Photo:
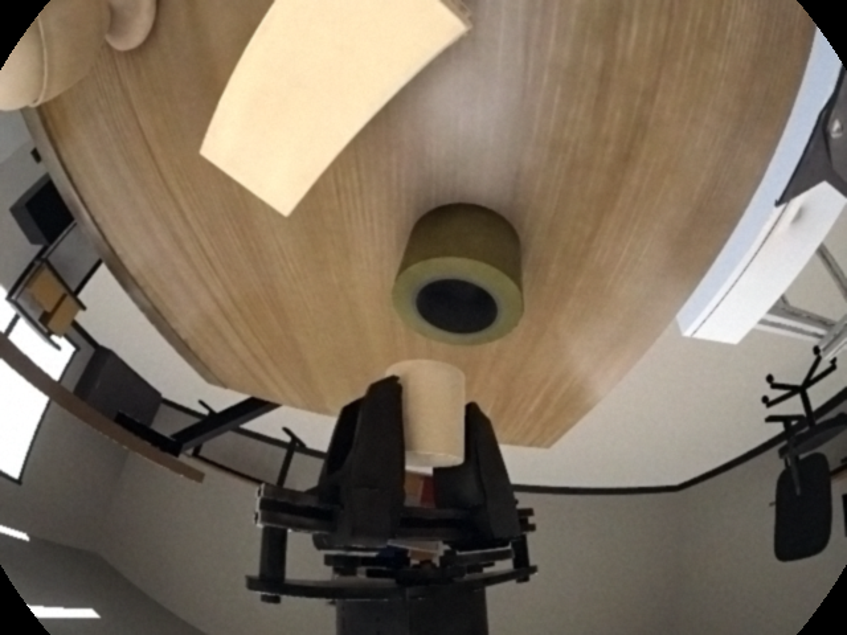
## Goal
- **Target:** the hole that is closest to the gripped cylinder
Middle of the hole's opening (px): (456, 308)
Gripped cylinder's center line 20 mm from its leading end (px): (422, 429)
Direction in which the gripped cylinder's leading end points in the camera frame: [0.05, -0.83, 0.55]
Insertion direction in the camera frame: [0.17, -0.78, 0.61]
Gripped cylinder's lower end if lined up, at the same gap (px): (447, 369)
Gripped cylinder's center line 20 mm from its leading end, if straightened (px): (415, 427)
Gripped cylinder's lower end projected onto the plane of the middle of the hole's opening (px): (437, 317)
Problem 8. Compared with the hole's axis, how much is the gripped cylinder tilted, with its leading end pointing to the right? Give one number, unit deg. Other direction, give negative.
-7.2
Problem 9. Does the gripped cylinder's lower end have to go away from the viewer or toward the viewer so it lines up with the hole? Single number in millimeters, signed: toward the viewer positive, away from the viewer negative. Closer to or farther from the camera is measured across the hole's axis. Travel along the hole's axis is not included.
7.4
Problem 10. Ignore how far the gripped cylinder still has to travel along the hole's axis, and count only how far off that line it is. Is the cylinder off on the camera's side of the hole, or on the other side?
the other side
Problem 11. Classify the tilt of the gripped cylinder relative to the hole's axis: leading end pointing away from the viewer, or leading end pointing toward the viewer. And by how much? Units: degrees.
3.9° toward
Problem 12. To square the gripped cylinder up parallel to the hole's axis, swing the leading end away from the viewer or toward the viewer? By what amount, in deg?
3.9° away
